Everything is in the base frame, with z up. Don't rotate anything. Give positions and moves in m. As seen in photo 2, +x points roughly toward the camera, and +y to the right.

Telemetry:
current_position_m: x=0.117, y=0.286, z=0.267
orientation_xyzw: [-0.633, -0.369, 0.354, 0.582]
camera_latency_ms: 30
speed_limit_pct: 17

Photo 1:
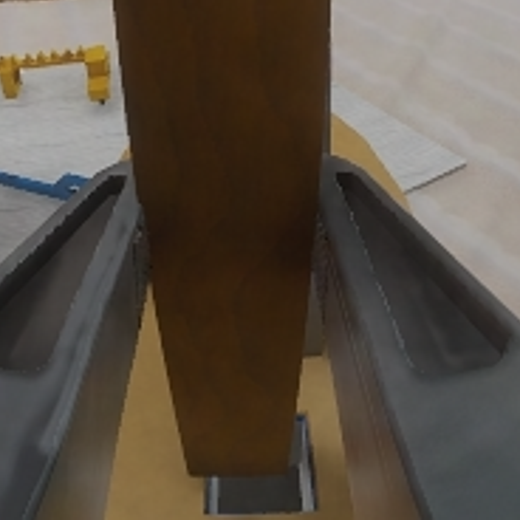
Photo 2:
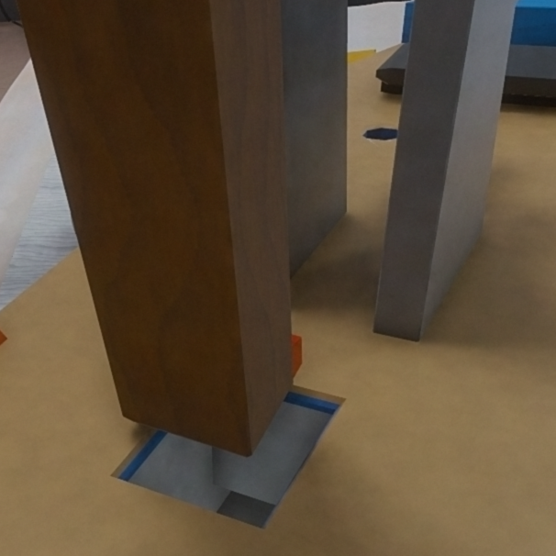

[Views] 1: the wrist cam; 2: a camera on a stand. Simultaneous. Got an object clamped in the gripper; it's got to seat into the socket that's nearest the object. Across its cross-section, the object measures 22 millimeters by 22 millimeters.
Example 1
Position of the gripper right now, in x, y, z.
x=0.117, y=0.286, z=0.267
